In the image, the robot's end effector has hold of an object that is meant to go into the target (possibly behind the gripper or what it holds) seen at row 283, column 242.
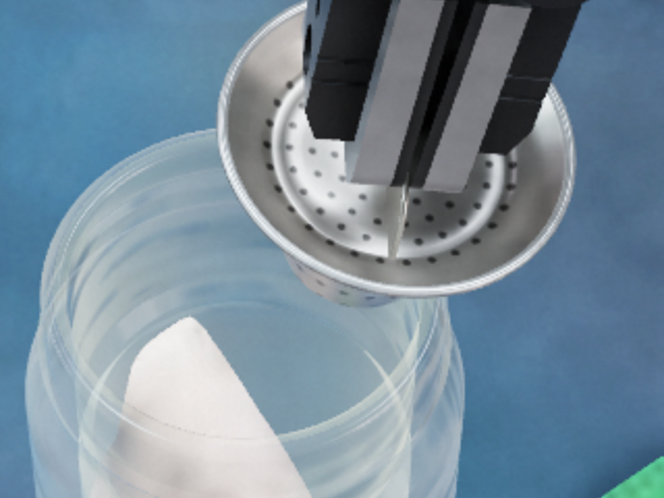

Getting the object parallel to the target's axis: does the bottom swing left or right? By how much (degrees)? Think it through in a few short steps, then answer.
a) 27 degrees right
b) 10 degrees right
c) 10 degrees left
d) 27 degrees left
Bottom at (355, 243)
10 mm back along its center line: (370, 205)
If it were straight, that would be at (357, 199)
The difference has a component of 13.1 px right
At about 7.61 px/mm, that's 13.1 / 7.61 = 1.7 mm
Its rear end leans asin(1.7 / 10) = 10° that way, so its bottom points left
Answer: b
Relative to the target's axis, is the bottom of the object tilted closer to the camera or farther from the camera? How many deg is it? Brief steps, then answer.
Bottom at (355, 243)
10 mm back along its center line: (370, 205)
If it were straight, that would be at (357, 199)
The difference has a component of 4.9 px closer to the camera
At about 6.08 px/mm, that's 4.9 / 6.08 = 0.8 mm
Its rear end leans asin(0.8 / 10) = 5° that way, so its bottom points farther from the camera
Answer: farther, 5 degrees
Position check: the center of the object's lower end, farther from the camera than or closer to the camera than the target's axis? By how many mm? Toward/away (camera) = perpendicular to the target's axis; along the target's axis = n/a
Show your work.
Bottom at (355, 243), target at (242, 283)
Gap along the axis ≈ 4.9 mm
Pushed straight in, it lands at (354, 264)
Its miss has a component of 21.2 px farther from the camera
Scale that way ≈ 6.0 px/mm
Offset = 21.2 / 6.0 = 3.5 mm
Answer: farther, 3.5 mm
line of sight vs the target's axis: 35 degrees
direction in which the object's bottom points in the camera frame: [-0.10, 0.48, 0.87]
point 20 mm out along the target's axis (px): (242, 196)
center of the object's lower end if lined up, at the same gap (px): (242, 263)
